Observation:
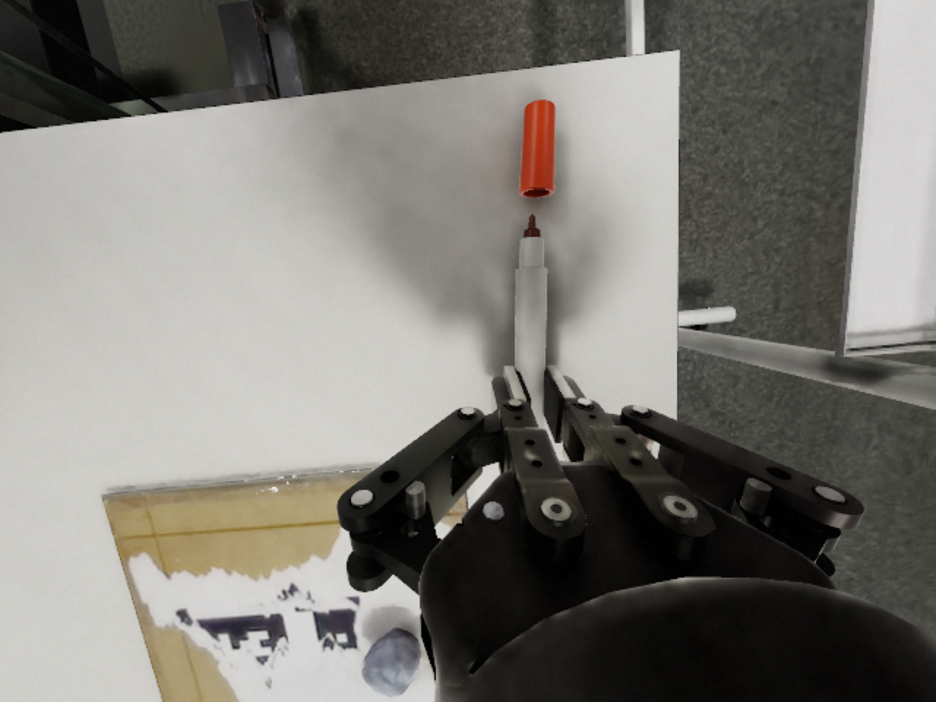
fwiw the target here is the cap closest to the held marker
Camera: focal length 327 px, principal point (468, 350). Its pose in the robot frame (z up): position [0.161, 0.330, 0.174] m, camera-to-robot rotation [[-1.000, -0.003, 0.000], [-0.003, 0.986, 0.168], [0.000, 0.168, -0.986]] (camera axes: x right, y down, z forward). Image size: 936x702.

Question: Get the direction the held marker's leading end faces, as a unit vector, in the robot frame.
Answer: [0.01, -1.00, -0.05]
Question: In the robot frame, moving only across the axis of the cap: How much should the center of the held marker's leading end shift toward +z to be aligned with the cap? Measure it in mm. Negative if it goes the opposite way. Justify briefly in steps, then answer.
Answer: Move to the right ≈ 1.6 mm, along [-0.98, 0.00, 0.19]
Move further from the camera ≈ 0.1 mm, along [-0.19, 0.00, -0.98]
z: 1.6 × 0.19 + 0.1 × -0.98 = 0.2 mm
Final answer: 0.2
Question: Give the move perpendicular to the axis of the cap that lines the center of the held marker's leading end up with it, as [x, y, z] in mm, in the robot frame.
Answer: [-1.6, 0.0, 0.2]
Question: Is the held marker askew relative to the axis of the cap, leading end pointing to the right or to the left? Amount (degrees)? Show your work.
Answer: Leading end at (532, 213)
50 mm back along its center line: (530, 318)
If it were straight, that would be at (528, 317)
The difference has a component of 2.2 px to the right
At about 2.03 px/mm, that's 2.2 / 2.03 = 1.1 mm
Its rear end leans asin(1.1 / 50) = 1° that way, so its leading end points to the left
Final answer: left, 1 deg
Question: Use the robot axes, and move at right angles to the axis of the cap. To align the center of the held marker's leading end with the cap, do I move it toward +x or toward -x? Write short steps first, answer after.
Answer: Move to the right ≈ 1.6 mm, along [-0.98, 0.00, 0.19]
Move further from the camera ≈ 0.1 mm, along [-0.19, 0.00, -0.98]
x: 1.6 × -0.98 + 0.1 × -0.19 = -1.6 mm
Final answer: -x
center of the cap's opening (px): (536, 193)
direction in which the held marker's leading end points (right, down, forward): [-0.01, -0.99, -0.12]
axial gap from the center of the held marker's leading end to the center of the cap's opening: 8.8 mm
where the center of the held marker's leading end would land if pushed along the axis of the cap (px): (532, 193)
